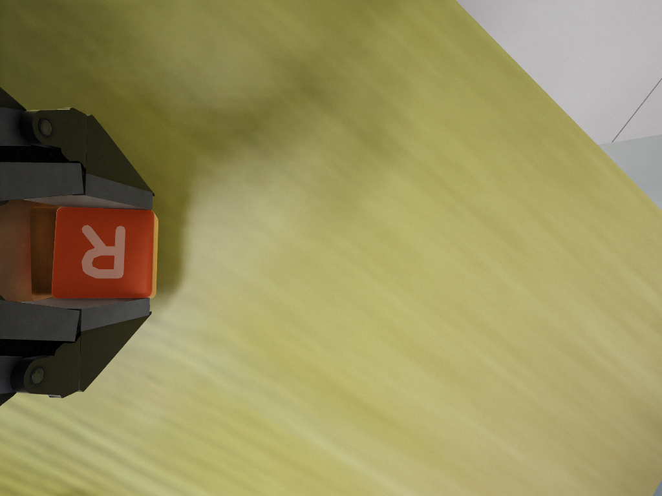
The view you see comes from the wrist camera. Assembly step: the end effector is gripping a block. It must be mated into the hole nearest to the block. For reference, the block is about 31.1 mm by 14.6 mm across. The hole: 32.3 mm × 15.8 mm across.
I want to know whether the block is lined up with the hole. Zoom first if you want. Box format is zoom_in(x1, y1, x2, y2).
zoom_in(0, 140, 210, 350)
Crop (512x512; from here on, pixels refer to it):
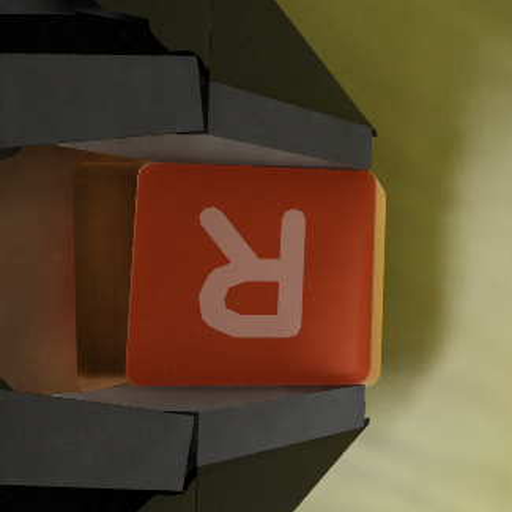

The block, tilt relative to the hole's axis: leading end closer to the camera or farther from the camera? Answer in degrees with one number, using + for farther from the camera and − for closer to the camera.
-15

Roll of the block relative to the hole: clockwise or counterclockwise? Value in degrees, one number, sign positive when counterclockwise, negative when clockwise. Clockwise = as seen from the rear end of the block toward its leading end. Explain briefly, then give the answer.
Across its leading end, its midline runs from [137, 387] to [150, 171]
Matched to the hole, that would run from [145, 385] to [142, 168]
So it's rolled about 13° clockwise
Answer: -13

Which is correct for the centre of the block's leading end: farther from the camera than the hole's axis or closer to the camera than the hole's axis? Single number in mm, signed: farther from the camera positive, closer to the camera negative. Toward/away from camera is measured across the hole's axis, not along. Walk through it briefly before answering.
Leading end at [144, 277], hole at [111, 274]
Gap along the axis ≈ 6.8 mm
Pushed straight in, it lands at [96, 276]
Its miss has a component of 14.9 px closer to the camera
Scale that way ≈ 4.52 px/mm
Offset = 14.9 / 4.52 = 3.3 mm
Answer: -3.3

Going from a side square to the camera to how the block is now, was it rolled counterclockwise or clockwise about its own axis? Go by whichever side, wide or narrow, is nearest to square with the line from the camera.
clockwise

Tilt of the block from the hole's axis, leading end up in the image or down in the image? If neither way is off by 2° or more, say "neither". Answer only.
neither

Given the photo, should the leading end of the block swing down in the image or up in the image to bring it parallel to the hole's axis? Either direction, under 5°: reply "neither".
neither

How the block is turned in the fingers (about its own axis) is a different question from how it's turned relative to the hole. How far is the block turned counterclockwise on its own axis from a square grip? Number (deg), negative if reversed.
-7

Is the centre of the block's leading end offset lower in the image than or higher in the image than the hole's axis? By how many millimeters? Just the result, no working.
lower, 0.3 mm

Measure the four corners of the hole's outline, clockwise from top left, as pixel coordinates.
[72, 161], [143, 163], [146, 376], [77, 396]

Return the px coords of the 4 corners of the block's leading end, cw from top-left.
[134, 159], [166, 181], [154, 389], [119, 385]

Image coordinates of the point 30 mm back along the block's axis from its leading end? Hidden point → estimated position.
[370, 279]

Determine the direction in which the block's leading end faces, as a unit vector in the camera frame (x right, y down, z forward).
[-0.97, -0.01, -0.24]

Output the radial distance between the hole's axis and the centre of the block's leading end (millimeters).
3.3 mm
